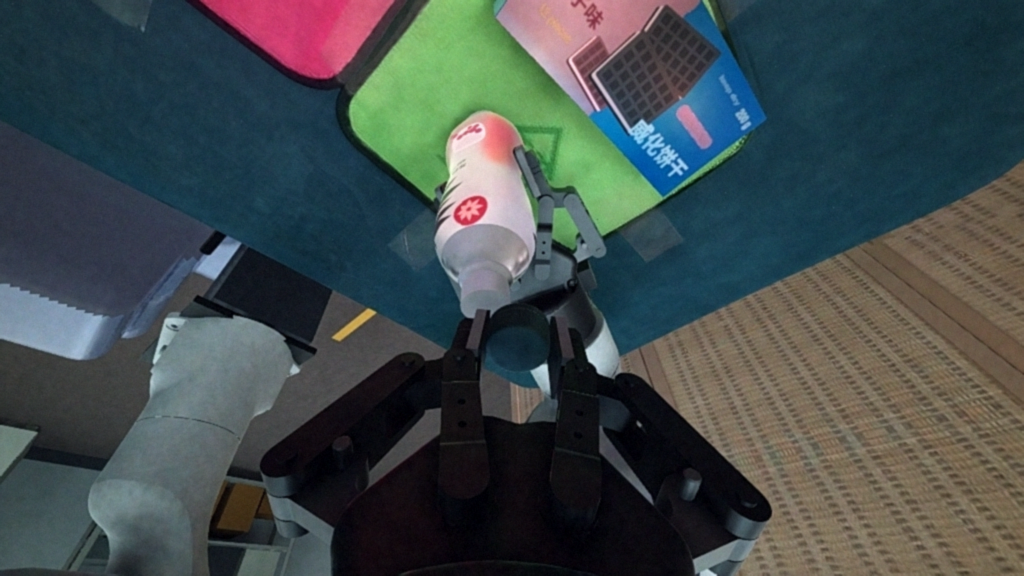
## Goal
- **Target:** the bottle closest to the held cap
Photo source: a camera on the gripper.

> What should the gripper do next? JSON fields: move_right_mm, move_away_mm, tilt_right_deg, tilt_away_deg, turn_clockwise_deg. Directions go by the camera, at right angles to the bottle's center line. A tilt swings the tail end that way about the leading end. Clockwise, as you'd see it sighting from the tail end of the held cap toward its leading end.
{"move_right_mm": -17.2, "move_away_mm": -1.0, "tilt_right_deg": 5, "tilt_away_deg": 14, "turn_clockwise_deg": 0}
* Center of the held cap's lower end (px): (518, 327)
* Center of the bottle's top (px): (485, 307)
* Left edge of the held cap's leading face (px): (488, 327)
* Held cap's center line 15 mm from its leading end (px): (517, 347)
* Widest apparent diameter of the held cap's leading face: 61 px
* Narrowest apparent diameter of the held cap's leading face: 48 px
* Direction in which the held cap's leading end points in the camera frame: [0.04, -0.54, 0.84]
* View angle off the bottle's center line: 49°
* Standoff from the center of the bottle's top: 14 mm
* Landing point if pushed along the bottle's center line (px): (517, 307)
